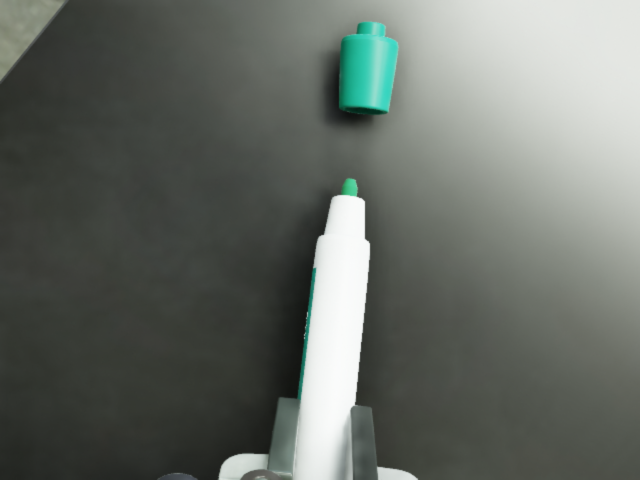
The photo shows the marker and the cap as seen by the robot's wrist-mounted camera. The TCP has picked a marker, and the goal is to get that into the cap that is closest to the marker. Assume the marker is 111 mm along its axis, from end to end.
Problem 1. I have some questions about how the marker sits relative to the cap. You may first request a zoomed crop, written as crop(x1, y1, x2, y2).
crop(190, 30, 490, 330)
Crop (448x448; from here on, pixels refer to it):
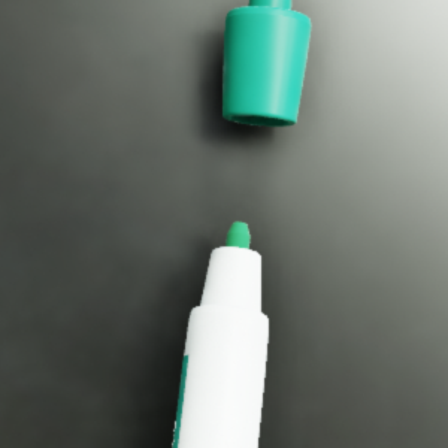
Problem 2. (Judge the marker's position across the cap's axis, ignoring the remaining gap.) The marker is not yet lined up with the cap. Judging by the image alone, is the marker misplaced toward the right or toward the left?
Toward the left
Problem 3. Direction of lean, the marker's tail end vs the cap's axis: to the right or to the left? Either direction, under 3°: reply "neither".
neither
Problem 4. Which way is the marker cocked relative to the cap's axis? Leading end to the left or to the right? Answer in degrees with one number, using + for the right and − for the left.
0
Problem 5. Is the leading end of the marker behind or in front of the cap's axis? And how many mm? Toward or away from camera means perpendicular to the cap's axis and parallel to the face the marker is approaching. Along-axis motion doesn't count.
Can't tell exactly from this view: probably between 5 mm in front and 6 mm behind. I'd look again from closer, or from another side.
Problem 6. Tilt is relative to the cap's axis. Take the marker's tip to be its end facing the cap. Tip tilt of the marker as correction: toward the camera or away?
As correction, the tip should be tilted 15° toward the camera.
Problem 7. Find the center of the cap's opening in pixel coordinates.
[259, 120]
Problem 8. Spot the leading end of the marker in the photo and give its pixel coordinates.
[239, 223]
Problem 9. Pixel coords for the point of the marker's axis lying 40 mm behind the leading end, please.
[220, 401]
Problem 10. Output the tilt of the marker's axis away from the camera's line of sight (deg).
72°
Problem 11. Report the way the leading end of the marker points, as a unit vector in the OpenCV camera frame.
[0.12, -0.97, 0.21]
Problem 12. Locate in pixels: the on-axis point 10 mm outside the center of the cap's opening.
[253, 165]
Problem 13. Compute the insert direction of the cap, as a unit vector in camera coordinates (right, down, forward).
[0.11, -0.99, -0.06]
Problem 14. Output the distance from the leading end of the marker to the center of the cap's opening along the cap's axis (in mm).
23 mm
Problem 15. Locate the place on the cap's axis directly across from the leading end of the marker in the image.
[246, 224]
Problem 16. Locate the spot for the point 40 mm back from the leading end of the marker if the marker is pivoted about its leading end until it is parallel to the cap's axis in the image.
[219, 400]
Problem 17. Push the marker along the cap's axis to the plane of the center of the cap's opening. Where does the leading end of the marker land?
[252, 117]
